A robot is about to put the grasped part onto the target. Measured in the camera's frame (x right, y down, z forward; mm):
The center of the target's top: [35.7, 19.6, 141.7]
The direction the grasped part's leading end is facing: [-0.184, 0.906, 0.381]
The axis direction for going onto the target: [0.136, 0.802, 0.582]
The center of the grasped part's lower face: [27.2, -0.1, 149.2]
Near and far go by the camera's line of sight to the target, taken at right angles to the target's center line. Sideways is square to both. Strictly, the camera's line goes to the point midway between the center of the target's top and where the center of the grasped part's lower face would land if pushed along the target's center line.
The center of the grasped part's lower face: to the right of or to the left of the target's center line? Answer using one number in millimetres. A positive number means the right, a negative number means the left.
-9.6
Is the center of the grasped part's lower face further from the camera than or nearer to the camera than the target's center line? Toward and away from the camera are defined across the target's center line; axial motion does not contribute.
further
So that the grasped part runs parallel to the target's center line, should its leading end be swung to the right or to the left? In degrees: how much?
right, 16 degrees
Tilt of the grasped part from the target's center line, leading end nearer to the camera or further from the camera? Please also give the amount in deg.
nearer, 16 degrees
